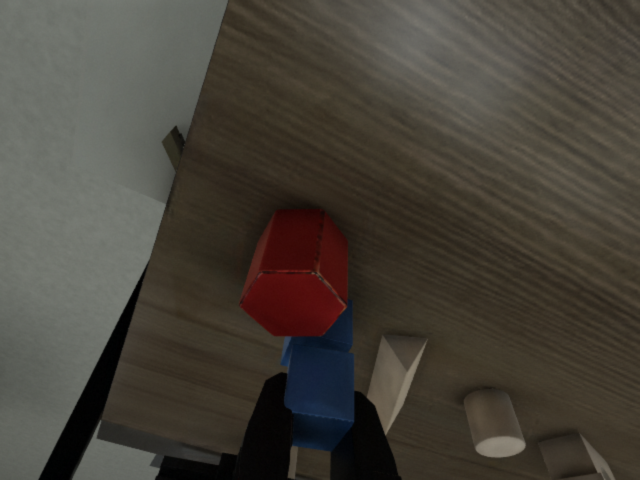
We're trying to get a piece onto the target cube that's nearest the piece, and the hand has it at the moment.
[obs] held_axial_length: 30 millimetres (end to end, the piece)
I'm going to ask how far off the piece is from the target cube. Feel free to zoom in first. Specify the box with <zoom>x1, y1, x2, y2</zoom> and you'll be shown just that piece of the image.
<zoom>210, 270, 420, 480</zoom>
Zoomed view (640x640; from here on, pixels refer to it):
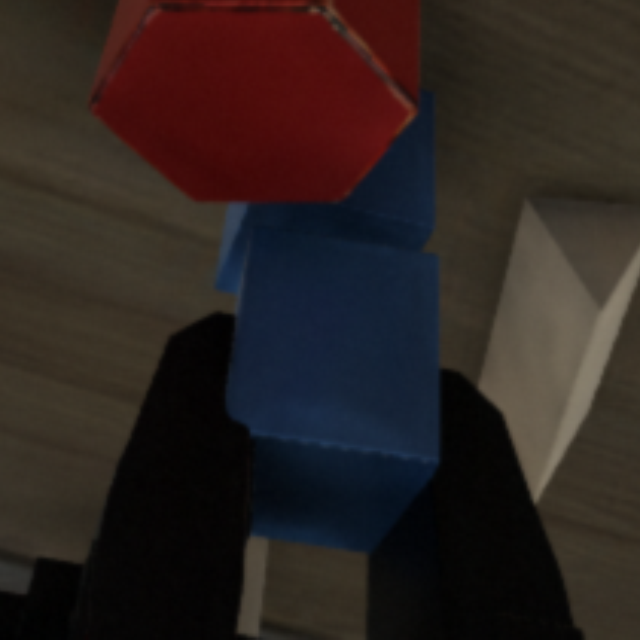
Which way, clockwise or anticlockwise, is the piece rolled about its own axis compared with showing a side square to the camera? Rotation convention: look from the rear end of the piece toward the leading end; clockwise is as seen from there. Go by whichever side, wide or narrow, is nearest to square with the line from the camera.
Clockwise
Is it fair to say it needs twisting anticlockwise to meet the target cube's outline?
No
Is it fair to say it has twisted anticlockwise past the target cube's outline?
Yes
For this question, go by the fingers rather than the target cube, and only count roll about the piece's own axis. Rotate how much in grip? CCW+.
-7°
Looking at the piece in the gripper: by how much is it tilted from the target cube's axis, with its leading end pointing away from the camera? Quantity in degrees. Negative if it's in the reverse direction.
0
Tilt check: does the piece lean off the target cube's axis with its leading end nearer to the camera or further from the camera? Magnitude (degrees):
0°
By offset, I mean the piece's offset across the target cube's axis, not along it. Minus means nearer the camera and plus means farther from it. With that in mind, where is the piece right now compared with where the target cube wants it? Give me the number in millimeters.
-9.0 mm
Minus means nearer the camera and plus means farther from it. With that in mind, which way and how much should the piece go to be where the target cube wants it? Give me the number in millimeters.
+9.0 mm
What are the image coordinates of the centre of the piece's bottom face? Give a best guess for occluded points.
(330, 292)
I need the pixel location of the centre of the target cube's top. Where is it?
(319, 260)
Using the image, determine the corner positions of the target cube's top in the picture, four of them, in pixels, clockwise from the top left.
(254, 184), (436, 228), (377, 327), (212, 290)
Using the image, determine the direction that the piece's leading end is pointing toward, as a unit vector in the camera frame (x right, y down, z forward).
[0.07, -0.62, 0.78]
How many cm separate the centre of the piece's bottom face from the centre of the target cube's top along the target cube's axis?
1.14 cm
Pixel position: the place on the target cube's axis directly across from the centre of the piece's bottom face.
(314, 324)
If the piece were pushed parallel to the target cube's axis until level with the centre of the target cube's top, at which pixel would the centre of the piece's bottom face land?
(335, 228)
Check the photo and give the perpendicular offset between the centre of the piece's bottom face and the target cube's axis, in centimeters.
0.92 cm
